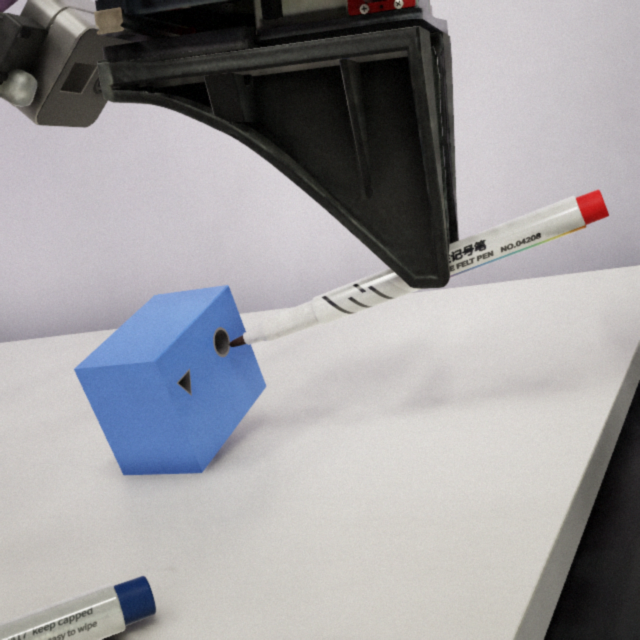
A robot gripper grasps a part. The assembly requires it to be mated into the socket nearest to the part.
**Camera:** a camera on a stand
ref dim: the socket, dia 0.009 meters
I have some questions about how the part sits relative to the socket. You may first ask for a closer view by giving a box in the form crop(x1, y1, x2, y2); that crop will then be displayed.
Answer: crop(180, 270, 310, 400)
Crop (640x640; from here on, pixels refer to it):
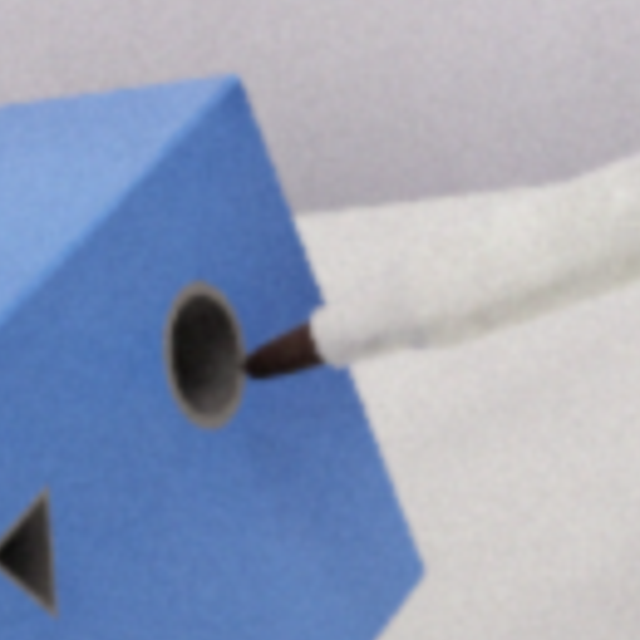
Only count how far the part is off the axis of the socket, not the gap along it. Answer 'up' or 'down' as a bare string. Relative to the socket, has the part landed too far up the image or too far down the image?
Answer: down
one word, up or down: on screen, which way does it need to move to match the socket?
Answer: up
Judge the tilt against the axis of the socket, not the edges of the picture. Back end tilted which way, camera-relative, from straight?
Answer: Away from the camera.
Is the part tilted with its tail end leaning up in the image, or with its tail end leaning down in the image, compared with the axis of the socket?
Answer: up
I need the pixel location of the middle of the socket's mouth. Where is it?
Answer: (205, 355)
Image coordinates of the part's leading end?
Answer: (245, 370)
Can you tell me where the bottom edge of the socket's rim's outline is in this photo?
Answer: (211, 417)
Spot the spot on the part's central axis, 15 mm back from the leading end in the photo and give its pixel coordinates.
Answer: (423, 302)
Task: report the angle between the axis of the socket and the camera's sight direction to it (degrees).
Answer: 57.0
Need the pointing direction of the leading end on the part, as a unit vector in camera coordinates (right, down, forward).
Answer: [-0.88, 0.33, 0.33]
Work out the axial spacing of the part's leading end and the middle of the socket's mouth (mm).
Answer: 2.6
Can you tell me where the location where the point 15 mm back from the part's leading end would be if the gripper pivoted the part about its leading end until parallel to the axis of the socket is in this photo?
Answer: (422, 352)
